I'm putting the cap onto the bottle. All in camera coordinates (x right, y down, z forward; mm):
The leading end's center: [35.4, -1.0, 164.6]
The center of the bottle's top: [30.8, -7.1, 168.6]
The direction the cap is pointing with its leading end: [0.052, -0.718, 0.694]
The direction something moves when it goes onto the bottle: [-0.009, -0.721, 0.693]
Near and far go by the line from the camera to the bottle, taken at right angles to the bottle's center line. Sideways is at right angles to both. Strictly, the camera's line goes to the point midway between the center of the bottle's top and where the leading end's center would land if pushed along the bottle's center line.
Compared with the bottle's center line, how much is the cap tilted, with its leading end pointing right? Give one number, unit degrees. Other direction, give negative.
3
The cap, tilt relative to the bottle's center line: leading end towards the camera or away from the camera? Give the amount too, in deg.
Away, 1 degree
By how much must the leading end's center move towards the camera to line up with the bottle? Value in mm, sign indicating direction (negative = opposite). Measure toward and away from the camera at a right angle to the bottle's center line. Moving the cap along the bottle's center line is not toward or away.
2.6
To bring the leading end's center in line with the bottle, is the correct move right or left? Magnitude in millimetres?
Left, 4.0 mm
